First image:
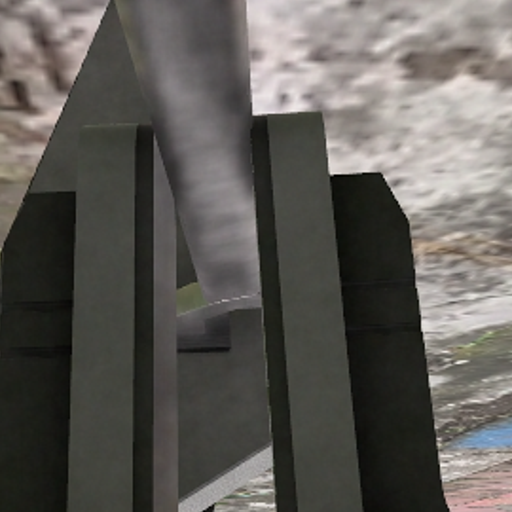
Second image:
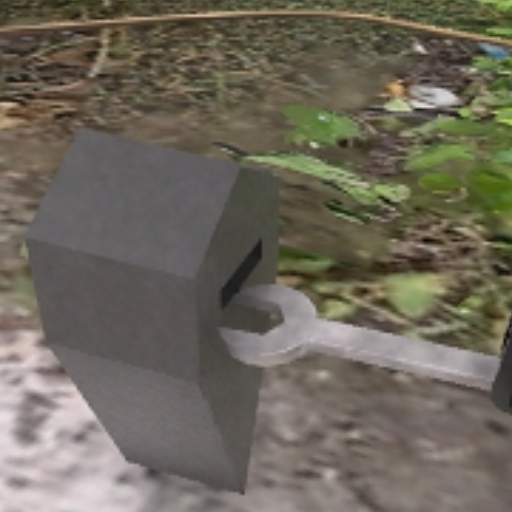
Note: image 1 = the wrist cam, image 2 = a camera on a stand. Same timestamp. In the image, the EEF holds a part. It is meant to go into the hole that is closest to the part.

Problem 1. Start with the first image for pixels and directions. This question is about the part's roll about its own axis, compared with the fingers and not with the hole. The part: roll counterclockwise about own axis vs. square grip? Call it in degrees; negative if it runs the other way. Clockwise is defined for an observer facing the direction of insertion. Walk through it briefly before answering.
Across its leading end, its midline runs from (192, 324) to (281, 307)
Square in the fingers, that would run from (191, 318) to (282, 313)
So it's rolled about 8° counterclockwise
Answer: +8

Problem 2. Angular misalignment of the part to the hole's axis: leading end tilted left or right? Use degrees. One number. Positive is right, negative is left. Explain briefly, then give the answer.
Leading end at (237, 315)
50 mm back along its center line: (222, 232)
If it were straight, that would be at (228, 221)
The difference has a component of 5.9 px left
At about 8.42 px/mm, that's 5.9 / 8.42 = 0.7 mm
Its tail end leans asin(0.7 / 50) = 1° that way, so its leading end points right
Answer: +1

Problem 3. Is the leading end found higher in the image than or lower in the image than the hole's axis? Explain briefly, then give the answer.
Leading end at (237, 315), hole at (152, 334)
Gap along the axis ≈ 2.1 mm
Pushed straight in, it lands at (237, 318)
Its miss has a component of 16.3 px up in the image
Scale that way ≈ 5.99 px/mm
Offset = 16.3 / 5.99 = 2.7 mm
Answer: higher

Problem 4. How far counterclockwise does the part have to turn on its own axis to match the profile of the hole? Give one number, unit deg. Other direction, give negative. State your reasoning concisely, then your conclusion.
Across its leading end, its midline runs from (192, 324) to (281, 307)
Matched to the hole, that would run from (191, 317) to (282, 314)
So it's rolled about 9° counterclockwise
Answer: -9

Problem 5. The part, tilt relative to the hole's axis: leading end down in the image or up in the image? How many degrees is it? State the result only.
up, 2°
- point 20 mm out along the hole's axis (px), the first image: (139, 305)
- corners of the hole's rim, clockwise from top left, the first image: (73, 317), (230, 312), (230, 351), (73, 356)
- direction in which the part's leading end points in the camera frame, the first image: [-0.02, 0.27, 0.96]
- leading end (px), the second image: (226, 314)
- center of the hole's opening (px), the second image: (242, 273)
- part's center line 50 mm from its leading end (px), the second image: (436, 360)
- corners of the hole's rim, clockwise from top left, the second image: (261, 236), (261, 258), (220, 313), (220, 290)
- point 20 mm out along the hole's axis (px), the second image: (319, 292)
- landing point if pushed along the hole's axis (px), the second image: (218, 312)

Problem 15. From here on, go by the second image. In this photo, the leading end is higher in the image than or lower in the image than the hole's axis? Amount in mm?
lower, 10.4 mm

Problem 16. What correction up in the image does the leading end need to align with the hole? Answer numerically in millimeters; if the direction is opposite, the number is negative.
+10.4
